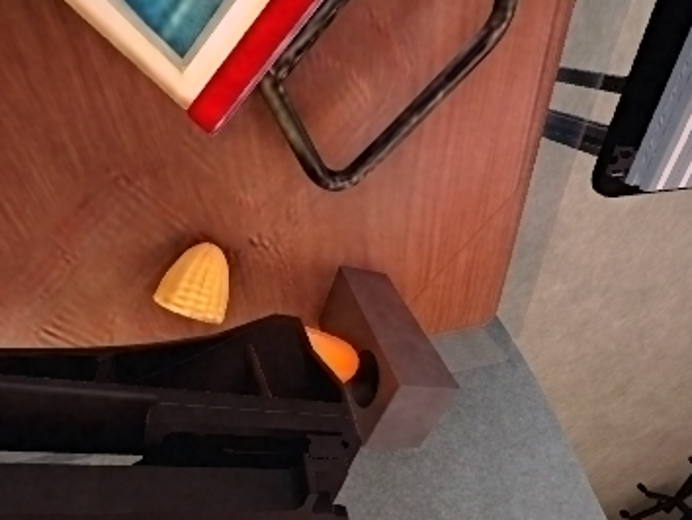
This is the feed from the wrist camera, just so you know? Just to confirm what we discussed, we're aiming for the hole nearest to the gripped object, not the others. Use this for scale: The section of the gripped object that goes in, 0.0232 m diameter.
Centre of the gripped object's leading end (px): (356, 362)
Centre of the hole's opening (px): (363, 378)
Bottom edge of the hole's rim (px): (361, 408)
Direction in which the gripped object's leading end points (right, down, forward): [0.89, 0.04, 0.46]
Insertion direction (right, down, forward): [0.90, 0.09, 0.42]
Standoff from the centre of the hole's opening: 3 mm
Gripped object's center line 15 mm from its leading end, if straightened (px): (328, 360)
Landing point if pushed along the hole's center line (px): (361, 362)
